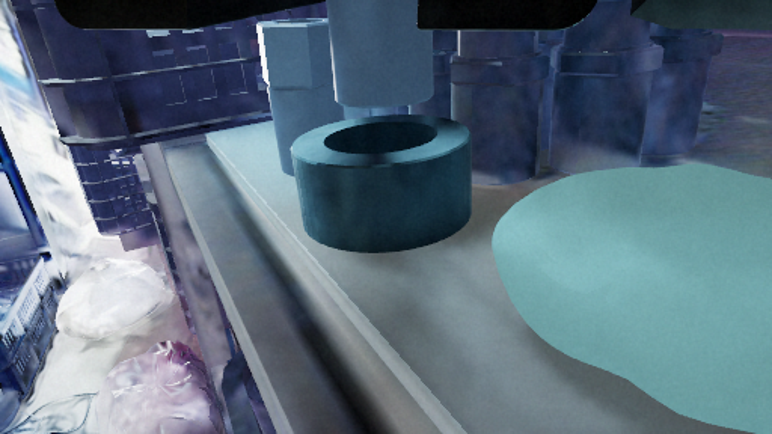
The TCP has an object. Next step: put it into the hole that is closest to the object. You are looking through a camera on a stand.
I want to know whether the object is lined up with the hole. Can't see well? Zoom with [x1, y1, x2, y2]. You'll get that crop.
[310, 0, 530, 220]
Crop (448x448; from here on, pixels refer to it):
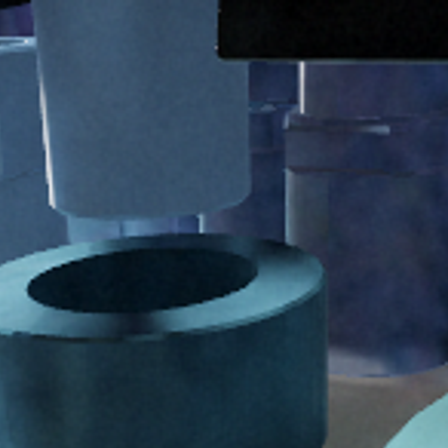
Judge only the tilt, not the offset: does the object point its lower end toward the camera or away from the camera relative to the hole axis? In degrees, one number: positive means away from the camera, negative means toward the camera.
-2.1
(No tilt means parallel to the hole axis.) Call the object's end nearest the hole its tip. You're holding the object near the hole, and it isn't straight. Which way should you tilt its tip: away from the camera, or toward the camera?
away
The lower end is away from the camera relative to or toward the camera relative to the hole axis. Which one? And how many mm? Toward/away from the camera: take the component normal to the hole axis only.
away, 14.4 mm
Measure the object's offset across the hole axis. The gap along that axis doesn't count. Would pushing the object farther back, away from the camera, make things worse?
Yes
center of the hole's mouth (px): (141, 277)
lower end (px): (150, 201)
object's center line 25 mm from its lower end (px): (140, 28)
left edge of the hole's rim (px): (25, 286)
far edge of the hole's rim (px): (140, 248)
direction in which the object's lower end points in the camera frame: [0.06, 0.92, 0.39]
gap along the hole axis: 7.9 mm
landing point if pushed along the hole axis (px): (154, 251)
